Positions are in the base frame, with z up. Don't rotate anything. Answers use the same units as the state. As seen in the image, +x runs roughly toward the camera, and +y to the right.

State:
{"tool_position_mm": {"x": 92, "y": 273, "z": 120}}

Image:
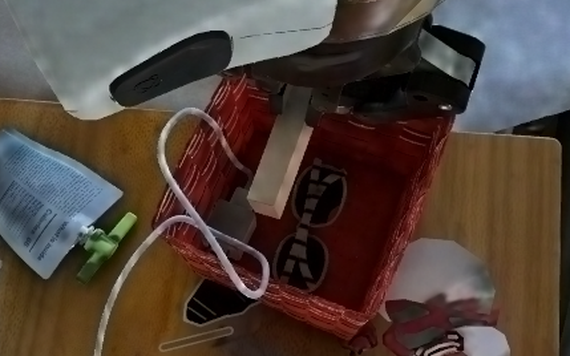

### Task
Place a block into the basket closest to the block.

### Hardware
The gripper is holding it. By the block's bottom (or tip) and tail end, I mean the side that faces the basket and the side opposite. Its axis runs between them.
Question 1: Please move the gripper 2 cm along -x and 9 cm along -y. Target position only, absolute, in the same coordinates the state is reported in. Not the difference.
{"x": 72, "y": 183, "z": 120}

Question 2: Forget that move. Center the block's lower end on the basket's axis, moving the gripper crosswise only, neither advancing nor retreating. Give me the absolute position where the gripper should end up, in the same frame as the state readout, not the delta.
{"x": 99, "y": 279, "z": 120}
